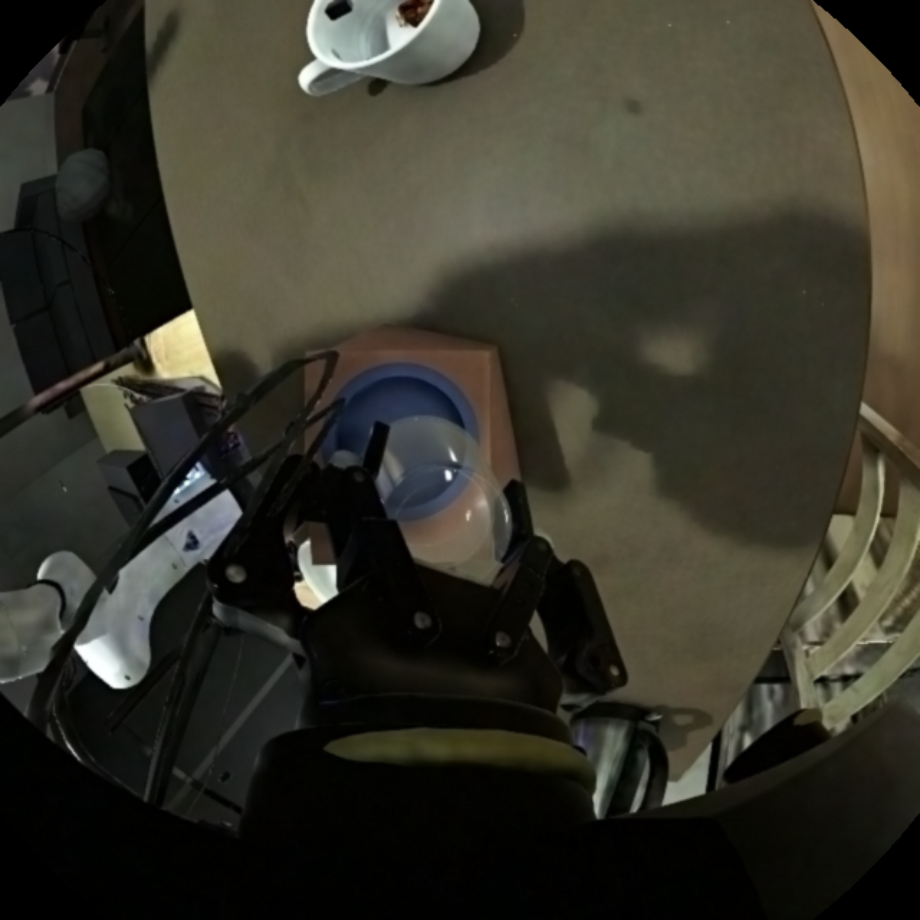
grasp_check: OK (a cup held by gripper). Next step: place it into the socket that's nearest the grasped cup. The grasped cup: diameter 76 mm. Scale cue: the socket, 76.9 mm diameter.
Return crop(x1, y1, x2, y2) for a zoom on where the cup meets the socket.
crop(220, 350, 620, 750)
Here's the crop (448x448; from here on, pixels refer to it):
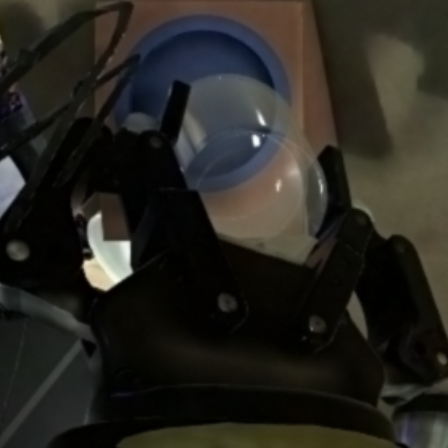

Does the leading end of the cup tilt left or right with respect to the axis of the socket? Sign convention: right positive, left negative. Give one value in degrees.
-3

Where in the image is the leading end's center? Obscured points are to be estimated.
[227, 149]

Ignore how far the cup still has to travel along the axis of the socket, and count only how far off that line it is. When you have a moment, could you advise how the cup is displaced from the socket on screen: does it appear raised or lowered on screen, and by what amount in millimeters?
Lowered, 23 mm

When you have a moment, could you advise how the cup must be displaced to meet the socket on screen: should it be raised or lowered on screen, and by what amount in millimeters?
Raised, 23 mm

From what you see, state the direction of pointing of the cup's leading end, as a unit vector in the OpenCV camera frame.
[-0.20, -0.16, 0.97]

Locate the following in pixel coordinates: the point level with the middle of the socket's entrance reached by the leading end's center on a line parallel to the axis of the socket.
[226, 147]

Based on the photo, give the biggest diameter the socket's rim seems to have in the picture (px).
148 px

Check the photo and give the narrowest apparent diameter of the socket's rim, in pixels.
147 px

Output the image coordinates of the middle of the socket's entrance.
[202, 104]

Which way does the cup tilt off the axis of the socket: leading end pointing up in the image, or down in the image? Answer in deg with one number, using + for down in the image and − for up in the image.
-6

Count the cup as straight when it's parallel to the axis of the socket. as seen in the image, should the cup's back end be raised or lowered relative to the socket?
it should be raised.

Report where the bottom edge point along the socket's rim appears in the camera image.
[203, 177]

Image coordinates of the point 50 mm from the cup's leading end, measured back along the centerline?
[240, 176]
